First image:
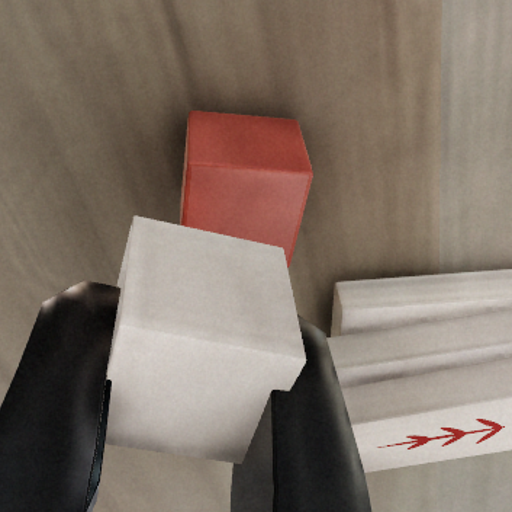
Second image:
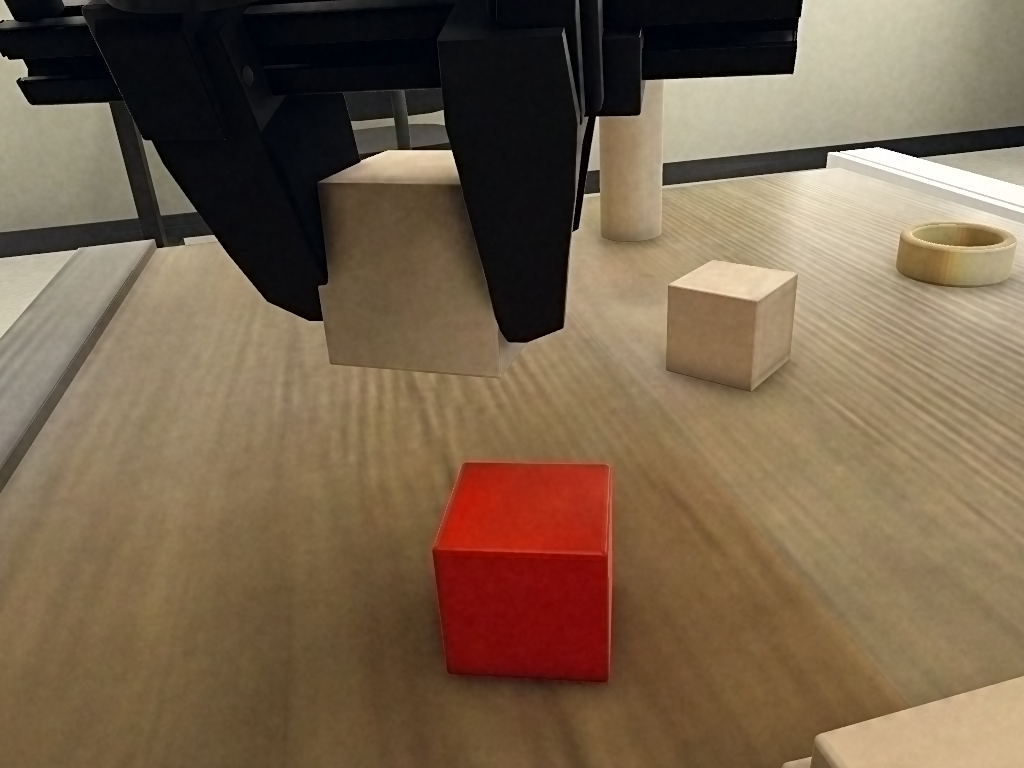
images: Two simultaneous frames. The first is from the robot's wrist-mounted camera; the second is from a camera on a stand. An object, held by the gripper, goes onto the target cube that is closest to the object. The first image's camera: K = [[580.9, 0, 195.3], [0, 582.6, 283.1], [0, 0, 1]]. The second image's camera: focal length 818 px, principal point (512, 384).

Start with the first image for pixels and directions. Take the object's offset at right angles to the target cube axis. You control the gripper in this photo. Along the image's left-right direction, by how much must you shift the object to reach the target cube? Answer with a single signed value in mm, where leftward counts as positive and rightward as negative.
-11.9 mm
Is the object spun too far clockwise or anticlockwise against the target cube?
clockwise
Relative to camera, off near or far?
Near
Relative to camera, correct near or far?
Far
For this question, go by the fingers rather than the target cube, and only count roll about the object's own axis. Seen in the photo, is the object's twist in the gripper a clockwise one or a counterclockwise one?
It's a clockwise twist.
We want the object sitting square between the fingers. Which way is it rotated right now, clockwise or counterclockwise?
Right now it's rotated clockwise, by 6°.
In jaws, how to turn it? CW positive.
-6°
